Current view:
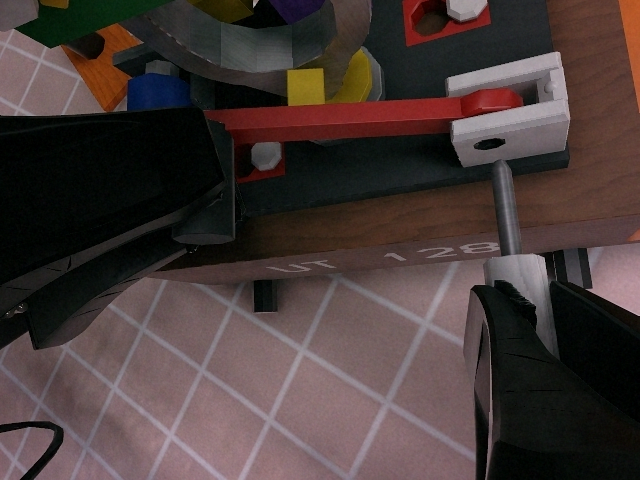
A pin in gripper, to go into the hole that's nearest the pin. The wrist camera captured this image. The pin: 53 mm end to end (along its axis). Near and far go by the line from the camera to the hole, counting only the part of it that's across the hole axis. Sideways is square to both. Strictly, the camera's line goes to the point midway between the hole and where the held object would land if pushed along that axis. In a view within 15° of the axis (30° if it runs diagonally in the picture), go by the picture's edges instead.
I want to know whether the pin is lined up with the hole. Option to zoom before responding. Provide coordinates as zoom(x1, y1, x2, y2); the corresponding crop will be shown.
zoom(420, 70, 620, 270)
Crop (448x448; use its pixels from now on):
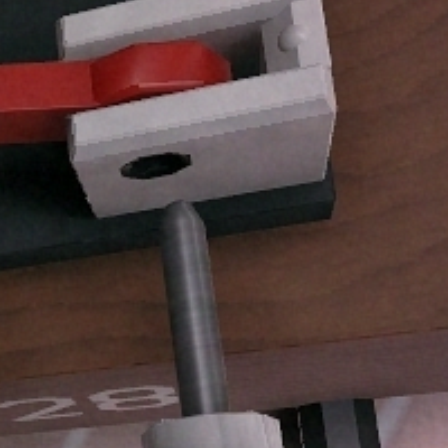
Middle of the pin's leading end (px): [177, 203]
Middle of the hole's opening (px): [155, 165]
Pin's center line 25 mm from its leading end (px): [206, 415]
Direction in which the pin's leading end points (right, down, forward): [-0.03, -0.97, 0.26]
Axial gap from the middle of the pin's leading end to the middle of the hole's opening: 6 mm
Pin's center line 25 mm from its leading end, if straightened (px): [204, 418]
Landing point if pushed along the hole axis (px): [171, 154]
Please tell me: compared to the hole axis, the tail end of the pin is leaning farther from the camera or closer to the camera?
Closer
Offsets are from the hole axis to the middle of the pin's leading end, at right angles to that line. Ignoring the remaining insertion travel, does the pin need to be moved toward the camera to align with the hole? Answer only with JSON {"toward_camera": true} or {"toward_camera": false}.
{"toward_camera": false}
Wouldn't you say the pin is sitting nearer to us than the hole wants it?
Yes
